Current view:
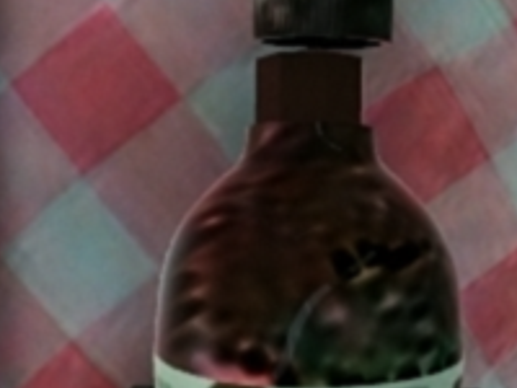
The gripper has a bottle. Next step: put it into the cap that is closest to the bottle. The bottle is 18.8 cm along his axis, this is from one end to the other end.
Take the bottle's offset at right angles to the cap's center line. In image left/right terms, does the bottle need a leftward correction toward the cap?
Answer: No
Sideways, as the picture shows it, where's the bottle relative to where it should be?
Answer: Too far left
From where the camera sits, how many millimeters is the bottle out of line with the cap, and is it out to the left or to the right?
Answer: 2.2 mm, to the left
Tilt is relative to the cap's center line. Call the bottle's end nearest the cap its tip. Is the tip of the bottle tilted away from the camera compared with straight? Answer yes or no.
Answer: yes
